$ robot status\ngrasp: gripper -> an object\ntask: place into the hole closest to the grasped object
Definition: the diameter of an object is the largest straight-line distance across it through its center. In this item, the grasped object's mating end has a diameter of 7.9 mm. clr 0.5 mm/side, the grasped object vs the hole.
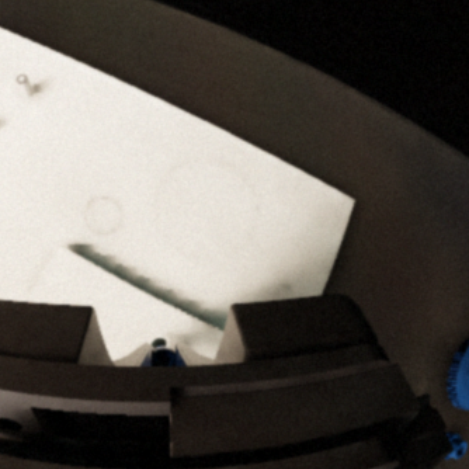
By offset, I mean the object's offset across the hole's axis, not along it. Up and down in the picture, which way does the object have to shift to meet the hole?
Up
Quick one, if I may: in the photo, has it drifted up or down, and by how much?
Down, 1 mm
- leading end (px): [161, 352]
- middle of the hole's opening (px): [159, 346]
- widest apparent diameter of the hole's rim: 17 px
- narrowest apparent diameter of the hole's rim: 16 px
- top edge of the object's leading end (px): [161, 344]
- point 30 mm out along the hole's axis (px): [162, 356]
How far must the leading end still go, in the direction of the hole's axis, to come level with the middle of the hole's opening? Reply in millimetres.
Can't tell exactly from nearly end-on: roughly 0 to 19 mm. A look from the side would help.
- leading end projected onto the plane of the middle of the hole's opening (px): [160, 348]
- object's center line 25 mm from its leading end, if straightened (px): [163, 361]
